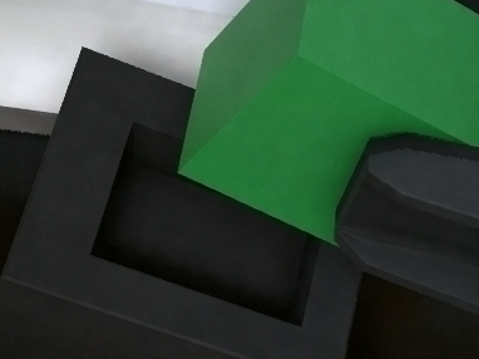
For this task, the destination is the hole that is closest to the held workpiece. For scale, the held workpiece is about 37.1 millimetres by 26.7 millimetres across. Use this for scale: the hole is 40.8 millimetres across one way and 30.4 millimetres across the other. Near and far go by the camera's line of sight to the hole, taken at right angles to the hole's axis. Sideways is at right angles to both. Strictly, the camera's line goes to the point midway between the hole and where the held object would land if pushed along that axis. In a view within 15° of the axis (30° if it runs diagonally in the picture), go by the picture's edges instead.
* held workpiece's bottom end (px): [283, 154]
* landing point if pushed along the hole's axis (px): [245, 217]
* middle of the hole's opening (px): [216, 223]

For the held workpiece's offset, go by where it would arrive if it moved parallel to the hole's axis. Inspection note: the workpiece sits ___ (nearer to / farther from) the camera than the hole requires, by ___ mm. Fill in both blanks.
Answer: Farther from, 4.5 mm

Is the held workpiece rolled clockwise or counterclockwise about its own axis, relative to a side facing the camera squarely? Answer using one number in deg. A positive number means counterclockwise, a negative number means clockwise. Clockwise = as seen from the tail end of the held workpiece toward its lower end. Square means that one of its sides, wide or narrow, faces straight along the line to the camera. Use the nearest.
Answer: 30

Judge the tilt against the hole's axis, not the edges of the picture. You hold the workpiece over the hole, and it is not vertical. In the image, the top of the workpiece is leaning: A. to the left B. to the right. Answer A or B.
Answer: B

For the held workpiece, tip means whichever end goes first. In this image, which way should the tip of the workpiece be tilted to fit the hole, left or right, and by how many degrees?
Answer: Right, 12 degrees
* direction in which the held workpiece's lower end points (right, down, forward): [-0.56, 0.37, 0.75]

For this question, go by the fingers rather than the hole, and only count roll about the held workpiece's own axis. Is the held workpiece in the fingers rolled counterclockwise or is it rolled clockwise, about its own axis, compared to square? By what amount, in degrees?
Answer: clockwise, 4°
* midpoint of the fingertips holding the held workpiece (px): [356, 103]
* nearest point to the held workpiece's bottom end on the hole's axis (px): [252, 160]
